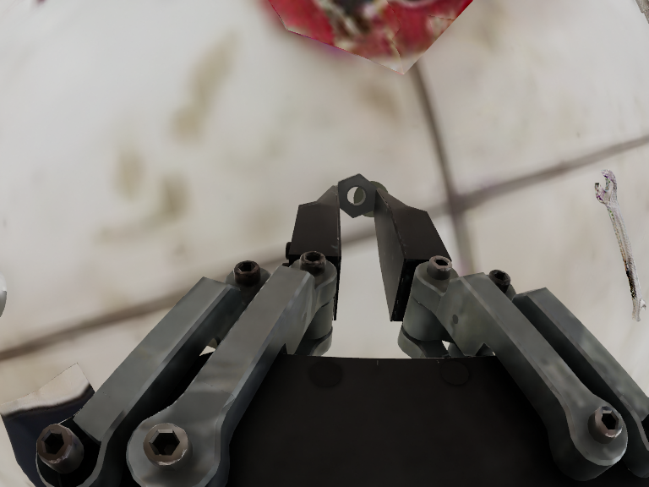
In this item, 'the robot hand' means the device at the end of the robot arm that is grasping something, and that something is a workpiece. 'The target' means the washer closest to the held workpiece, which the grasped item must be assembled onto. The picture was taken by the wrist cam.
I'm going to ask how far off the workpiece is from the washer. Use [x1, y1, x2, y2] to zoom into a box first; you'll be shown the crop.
[270, 100, 430, 260]
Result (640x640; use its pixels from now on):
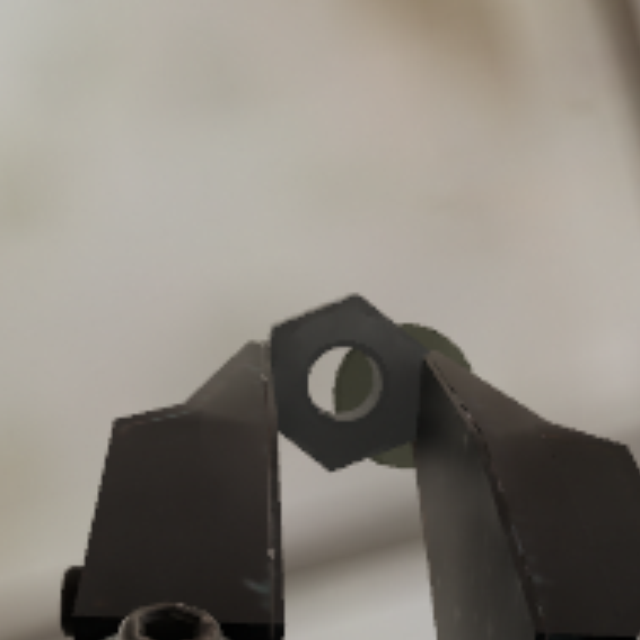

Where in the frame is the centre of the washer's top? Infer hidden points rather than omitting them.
(408, 396)

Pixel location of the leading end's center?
(338, 377)

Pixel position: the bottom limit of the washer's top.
(407, 469)

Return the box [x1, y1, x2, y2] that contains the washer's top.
[336, 324, 477, 469]

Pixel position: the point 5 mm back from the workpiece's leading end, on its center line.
(342, 381)

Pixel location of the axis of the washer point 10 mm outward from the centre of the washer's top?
(434, 396)

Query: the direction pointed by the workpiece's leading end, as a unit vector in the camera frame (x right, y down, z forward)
[0.01, -0.22, 0.97]

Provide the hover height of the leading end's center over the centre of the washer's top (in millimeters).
10 mm

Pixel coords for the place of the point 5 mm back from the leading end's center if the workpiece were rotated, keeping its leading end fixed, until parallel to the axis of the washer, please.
(349, 377)

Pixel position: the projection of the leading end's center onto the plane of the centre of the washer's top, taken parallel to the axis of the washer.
(319, 379)

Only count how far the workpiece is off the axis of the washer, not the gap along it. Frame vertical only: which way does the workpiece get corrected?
Toward the bottom

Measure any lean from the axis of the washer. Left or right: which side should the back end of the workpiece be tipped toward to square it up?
Right

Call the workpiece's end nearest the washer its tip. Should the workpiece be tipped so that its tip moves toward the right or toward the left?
Its tip should move toward the left.

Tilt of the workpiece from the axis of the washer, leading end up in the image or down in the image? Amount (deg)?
up, 5°

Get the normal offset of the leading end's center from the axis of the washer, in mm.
10 mm
